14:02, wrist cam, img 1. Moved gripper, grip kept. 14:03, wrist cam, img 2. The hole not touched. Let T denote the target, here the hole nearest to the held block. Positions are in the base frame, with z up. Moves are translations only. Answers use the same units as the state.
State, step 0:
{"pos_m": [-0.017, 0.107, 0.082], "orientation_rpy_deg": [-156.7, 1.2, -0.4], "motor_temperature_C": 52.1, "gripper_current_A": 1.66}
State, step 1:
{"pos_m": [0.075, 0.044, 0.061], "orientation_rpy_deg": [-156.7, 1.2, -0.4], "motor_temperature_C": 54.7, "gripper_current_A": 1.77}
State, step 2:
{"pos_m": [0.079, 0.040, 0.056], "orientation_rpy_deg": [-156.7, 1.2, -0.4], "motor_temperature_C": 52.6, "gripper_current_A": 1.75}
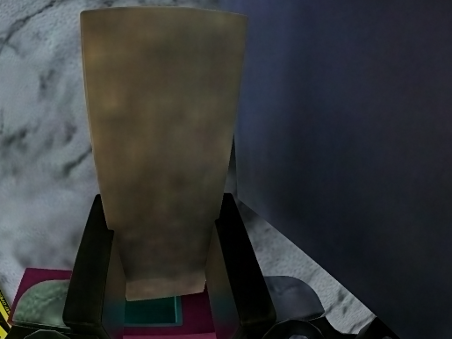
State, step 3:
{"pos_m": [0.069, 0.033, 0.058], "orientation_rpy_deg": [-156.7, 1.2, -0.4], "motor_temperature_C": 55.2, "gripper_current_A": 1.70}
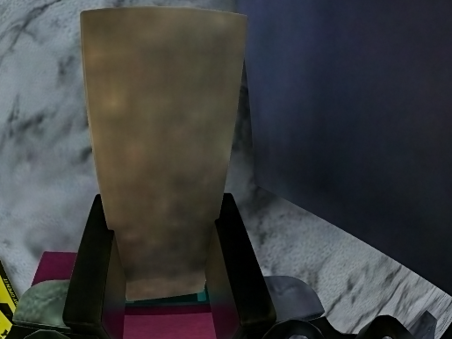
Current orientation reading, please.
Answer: [-156.7, 1.2, -0.4]
